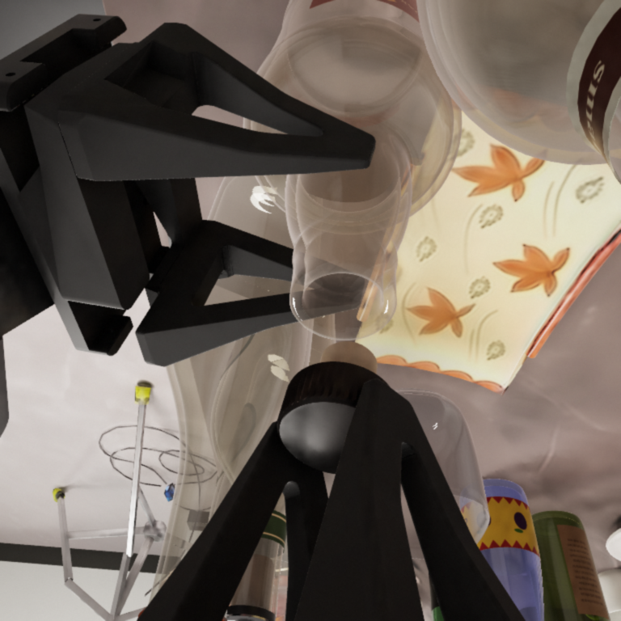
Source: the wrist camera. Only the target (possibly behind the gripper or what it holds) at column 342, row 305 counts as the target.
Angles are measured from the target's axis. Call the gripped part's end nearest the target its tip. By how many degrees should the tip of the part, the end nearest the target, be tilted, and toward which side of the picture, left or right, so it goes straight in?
6° to the left
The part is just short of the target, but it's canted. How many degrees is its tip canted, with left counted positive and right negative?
-6°
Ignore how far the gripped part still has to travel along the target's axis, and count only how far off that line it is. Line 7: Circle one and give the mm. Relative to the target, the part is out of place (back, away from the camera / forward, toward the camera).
Back, away from the camera, 8.2 mm
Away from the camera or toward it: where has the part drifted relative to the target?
Away from it
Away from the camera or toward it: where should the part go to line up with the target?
Toward it
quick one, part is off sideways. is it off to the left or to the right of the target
to the right
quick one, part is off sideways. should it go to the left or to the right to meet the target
to the left
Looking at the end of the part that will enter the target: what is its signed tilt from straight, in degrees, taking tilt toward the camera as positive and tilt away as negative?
-6°
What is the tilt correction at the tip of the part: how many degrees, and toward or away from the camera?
6° toward the camera
